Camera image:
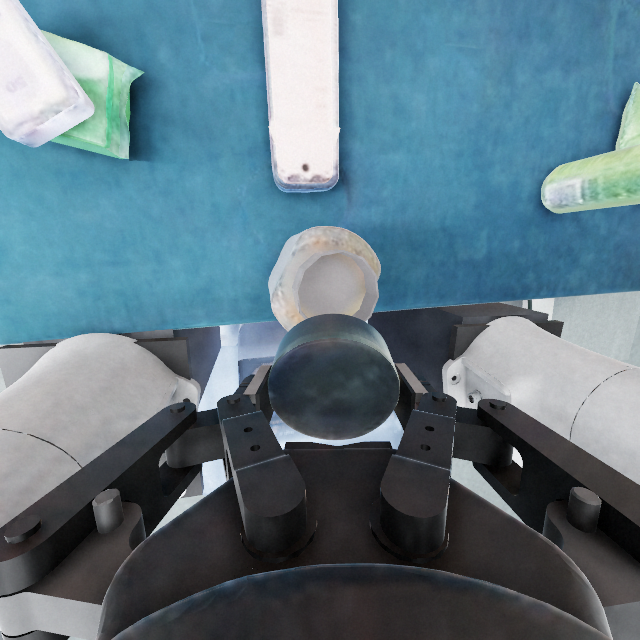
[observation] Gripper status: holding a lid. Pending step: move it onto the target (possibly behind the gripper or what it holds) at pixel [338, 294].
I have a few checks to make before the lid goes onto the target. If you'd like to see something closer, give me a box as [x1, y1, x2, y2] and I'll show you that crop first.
[220, 220, 470, 470]
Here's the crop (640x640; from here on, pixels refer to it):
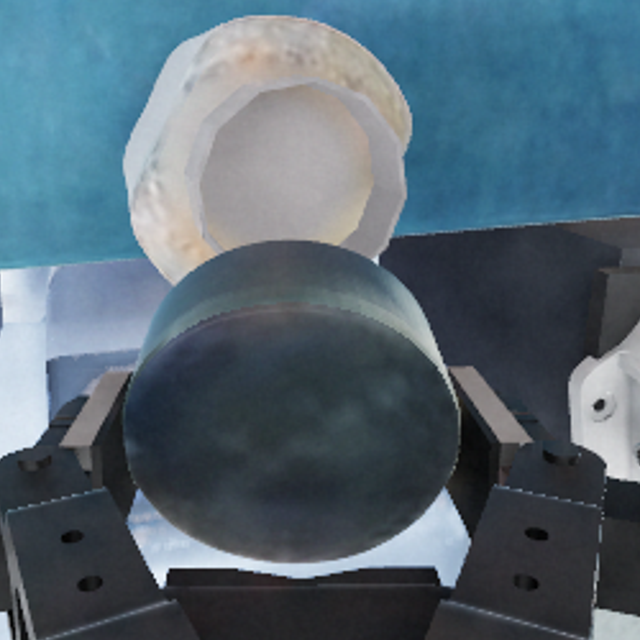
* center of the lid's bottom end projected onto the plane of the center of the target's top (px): [254, 315]
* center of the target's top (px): [304, 189]
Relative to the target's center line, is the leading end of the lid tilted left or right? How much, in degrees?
12.4 degrees right
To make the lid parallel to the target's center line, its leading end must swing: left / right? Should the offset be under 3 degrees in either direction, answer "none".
left
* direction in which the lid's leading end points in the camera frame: [0.02, -0.45, 0.89]
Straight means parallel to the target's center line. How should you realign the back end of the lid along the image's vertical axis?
Tilt it up
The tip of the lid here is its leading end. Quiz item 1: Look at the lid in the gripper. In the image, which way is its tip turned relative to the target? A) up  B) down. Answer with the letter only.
A
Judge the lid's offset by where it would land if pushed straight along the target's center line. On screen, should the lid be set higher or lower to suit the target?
higher
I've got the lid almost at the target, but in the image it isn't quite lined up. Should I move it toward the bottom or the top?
top
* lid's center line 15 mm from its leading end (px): [290, 415]
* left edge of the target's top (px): [194, 193]
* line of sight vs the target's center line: 17.7 degrees
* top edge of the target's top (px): [305, 76]
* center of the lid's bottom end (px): [288, 369]
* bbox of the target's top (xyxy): [196, 77, 405, 294]
